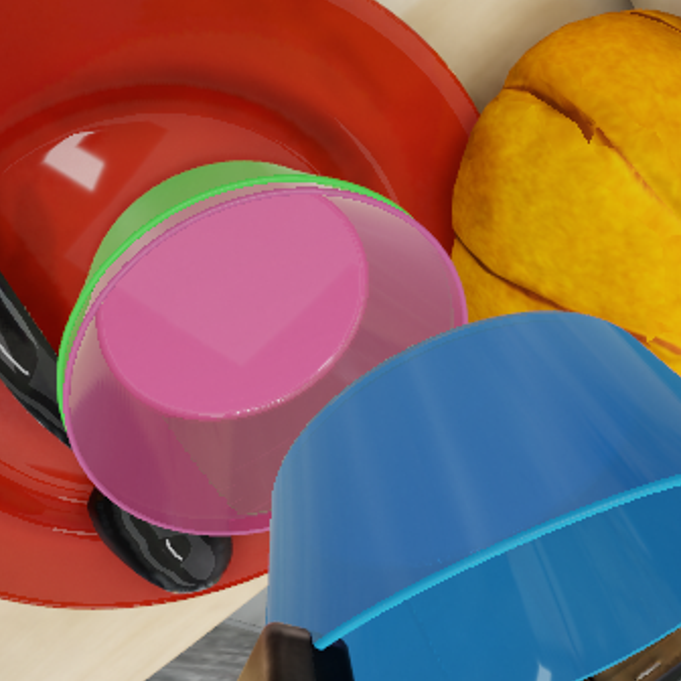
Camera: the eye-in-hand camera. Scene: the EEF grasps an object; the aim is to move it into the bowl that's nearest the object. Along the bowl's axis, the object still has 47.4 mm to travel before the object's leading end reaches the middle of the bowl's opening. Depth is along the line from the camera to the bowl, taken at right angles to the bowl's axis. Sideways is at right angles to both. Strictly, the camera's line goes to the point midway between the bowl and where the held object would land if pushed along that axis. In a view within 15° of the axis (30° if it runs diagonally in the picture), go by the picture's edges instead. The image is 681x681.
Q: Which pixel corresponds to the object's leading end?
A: (469,459)
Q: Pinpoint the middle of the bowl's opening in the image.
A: (281,390)
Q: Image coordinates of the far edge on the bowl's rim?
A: (356,491)
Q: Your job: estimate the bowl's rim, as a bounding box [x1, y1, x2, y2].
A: [70, 196, 462, 528]
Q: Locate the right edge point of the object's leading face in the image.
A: (643,378)
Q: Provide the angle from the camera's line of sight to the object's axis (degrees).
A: 59.6
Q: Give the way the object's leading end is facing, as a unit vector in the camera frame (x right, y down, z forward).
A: [-0.21, -0.77, 0.61]
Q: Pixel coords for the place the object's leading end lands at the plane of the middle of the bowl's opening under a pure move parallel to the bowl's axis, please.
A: (387,346)
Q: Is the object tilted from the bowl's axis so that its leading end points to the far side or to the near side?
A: near side
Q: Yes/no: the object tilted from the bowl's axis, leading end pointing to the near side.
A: yes
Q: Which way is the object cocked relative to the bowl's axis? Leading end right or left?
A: right
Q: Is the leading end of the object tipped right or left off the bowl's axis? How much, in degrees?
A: 9.0 deg right
